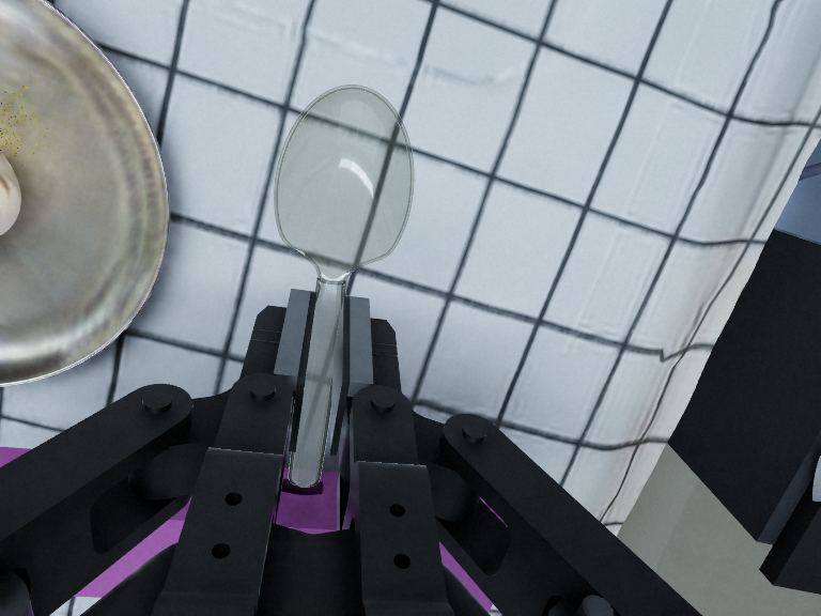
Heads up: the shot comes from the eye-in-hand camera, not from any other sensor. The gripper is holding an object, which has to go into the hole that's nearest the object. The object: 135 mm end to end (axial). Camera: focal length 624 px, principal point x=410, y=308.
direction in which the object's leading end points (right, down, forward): [-0.18, 0.78, 0.60]
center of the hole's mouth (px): x=302, y=487

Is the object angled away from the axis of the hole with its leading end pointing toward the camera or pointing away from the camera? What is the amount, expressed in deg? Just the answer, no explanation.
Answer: away, 1 degree

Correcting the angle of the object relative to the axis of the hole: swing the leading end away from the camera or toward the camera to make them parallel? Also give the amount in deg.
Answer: toward, 1 degree
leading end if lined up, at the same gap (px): x=302, y=481
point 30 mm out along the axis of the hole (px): x=310, y=427
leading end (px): x=303, y=486
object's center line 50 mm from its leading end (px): x=317, y=379

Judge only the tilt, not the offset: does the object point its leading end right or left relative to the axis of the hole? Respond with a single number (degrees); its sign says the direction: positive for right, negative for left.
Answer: 0
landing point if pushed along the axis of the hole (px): x=302, y=492

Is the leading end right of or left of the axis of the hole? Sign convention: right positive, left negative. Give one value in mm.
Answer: 0.3

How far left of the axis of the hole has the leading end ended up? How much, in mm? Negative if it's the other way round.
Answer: -0.3

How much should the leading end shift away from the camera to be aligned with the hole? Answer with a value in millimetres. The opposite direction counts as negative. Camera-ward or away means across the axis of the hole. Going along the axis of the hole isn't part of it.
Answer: 2.2

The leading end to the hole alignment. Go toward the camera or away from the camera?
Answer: away
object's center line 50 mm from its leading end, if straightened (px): x=318, y=378
